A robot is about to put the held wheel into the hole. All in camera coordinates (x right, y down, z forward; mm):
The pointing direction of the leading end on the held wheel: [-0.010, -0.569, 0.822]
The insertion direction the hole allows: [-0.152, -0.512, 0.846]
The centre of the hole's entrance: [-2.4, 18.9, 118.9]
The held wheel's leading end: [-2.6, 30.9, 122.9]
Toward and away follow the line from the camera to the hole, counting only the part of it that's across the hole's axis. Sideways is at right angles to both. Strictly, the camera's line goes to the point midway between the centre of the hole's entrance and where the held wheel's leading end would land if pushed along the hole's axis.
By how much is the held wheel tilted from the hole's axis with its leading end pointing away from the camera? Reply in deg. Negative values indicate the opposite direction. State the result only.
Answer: -2
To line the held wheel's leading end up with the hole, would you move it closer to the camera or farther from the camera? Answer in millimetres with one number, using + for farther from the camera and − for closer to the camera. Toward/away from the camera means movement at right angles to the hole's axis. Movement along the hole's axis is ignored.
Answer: -12.1
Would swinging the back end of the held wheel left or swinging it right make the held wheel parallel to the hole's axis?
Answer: right
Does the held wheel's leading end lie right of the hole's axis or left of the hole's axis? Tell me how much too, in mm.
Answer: 2.3 mm left
